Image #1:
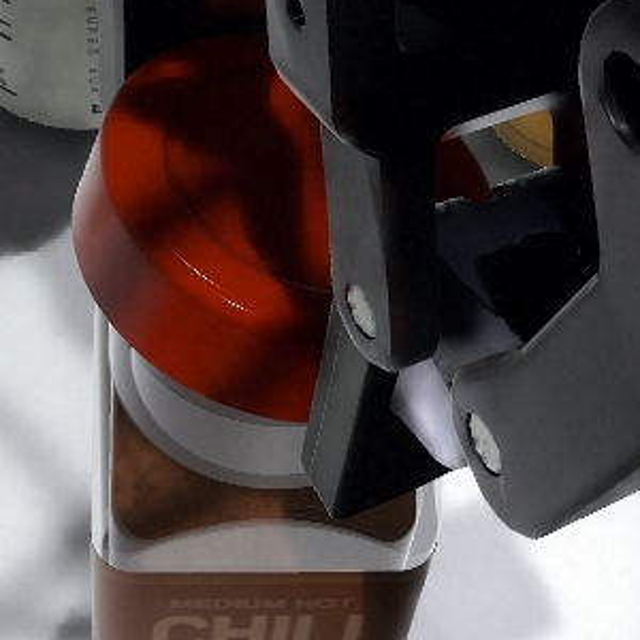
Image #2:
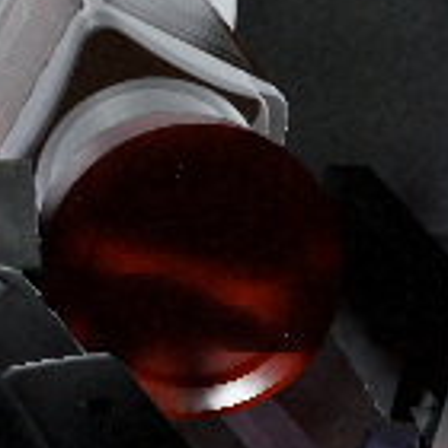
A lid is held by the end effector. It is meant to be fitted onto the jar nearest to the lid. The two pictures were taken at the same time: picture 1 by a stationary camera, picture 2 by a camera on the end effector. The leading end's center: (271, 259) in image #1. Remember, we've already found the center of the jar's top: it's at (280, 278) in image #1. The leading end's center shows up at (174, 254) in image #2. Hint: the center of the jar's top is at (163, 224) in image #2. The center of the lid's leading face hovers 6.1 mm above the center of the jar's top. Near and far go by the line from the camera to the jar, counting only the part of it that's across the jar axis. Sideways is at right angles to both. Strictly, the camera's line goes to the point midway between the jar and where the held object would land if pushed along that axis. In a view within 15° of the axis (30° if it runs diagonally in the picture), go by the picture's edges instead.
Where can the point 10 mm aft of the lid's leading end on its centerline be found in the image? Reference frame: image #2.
(188, 270)
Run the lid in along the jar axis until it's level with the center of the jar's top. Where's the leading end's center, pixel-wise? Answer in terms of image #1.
(267, 290)
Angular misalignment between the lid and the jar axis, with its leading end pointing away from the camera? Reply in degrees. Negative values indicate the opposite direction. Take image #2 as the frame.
14
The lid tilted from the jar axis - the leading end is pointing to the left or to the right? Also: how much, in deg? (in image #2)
6 deg left
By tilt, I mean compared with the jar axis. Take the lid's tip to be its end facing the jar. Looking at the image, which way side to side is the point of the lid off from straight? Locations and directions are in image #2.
Left
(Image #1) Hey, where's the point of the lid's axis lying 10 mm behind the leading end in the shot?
(299, 199)
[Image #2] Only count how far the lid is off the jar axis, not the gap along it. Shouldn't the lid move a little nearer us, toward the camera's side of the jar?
Yes
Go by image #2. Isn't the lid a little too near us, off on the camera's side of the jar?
No
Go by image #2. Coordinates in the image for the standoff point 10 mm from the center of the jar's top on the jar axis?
(175, 255)
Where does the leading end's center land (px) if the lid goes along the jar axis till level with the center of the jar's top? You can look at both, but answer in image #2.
(167, 235)
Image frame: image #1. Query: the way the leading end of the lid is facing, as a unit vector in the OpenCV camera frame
[-0.35, 0.61, 0.71]
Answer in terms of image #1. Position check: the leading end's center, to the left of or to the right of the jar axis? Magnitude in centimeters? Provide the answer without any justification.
0.12 cm left
